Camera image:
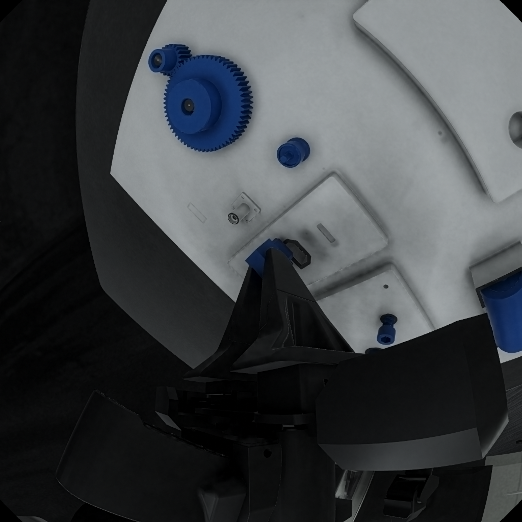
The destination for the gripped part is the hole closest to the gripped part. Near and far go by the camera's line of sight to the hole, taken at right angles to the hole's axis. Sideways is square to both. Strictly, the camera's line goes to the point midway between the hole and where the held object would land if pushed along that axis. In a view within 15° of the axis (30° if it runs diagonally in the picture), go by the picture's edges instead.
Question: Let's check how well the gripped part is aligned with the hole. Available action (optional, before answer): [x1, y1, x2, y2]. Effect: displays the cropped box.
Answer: [230, 200, 330, 300]
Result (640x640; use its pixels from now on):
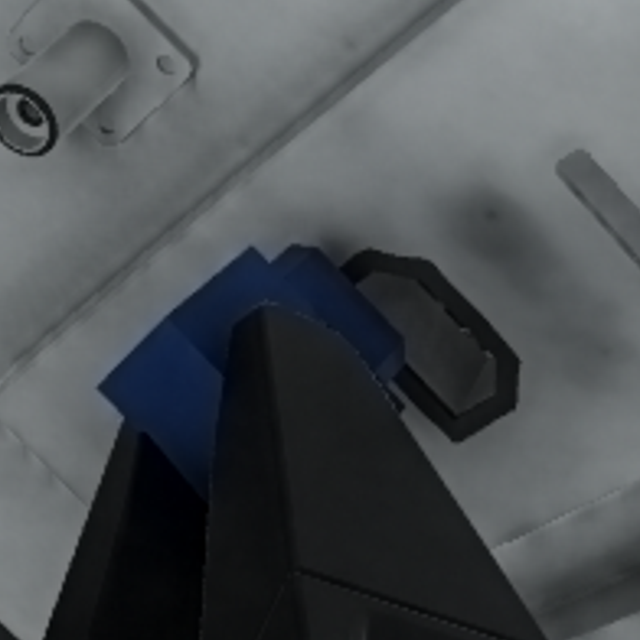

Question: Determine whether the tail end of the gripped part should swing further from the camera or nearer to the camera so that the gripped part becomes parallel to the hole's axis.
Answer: further

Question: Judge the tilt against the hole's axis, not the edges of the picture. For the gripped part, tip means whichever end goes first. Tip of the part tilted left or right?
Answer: Right

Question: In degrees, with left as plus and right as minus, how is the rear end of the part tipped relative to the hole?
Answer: +6°

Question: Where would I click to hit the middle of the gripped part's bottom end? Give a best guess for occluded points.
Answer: (337, 313)

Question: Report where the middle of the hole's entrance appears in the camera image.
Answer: (426, 340)

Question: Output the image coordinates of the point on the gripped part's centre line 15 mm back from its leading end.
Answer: (271, 380)

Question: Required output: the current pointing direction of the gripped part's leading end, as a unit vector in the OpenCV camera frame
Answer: [0.48, -0.45, 0.75]

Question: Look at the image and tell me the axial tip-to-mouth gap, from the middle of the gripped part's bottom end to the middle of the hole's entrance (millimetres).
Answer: 4.6

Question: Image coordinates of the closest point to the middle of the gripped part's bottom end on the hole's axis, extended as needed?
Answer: (411, 366)

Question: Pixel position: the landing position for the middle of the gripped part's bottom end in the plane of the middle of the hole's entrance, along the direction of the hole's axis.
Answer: (354, 288)
